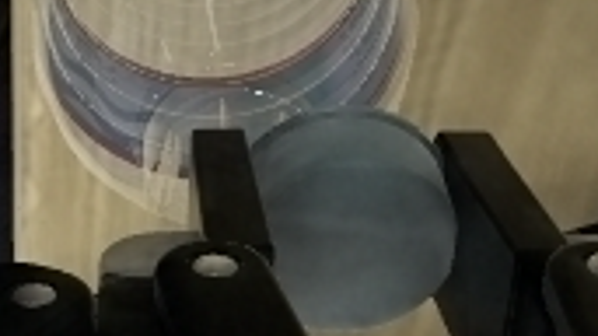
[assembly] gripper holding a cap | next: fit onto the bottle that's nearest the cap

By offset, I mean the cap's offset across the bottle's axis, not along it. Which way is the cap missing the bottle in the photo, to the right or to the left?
It's missing it to the right.

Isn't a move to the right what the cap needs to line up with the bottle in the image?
No

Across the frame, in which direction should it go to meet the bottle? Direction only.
left
